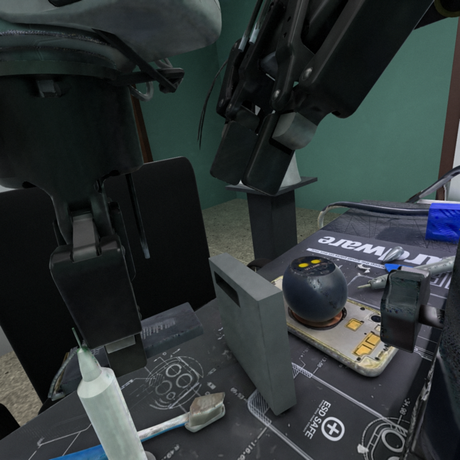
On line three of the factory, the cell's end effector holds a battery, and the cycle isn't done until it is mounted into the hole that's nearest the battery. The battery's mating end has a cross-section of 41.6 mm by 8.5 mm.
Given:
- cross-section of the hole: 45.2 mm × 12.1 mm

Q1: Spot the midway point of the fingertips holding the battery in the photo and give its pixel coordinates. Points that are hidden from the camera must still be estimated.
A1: [127, 349]
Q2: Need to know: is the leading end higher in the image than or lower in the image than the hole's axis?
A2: Lower
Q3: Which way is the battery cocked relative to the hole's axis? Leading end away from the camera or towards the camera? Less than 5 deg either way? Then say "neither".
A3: neither
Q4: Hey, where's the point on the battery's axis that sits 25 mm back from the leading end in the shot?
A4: [165, 328]
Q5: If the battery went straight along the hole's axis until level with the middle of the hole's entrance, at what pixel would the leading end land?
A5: [226, 303]
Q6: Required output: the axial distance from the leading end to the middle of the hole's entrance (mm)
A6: 27
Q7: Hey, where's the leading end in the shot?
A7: [196, 315]
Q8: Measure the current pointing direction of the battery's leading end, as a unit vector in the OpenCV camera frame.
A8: [0.90, -0.28, 0.35]
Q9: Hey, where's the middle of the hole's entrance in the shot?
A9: [225, 287]
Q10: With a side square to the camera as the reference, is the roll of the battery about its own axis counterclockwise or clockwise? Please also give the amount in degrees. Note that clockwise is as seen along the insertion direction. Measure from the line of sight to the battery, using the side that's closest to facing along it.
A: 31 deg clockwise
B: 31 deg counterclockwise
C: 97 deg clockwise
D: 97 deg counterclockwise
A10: A
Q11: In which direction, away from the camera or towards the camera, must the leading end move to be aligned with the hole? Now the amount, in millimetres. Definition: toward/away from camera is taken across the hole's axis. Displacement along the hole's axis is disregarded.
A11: Can't tell exactly from this view: probably between 19 mm towards and 7 mm towards. I'd look again from closer, or from another side.
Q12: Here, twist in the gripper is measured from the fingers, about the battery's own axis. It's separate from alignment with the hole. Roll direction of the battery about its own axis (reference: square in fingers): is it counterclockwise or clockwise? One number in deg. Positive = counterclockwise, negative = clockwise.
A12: +5
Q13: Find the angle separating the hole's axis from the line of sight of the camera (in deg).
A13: 74
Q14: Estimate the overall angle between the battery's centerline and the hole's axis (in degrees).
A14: 1
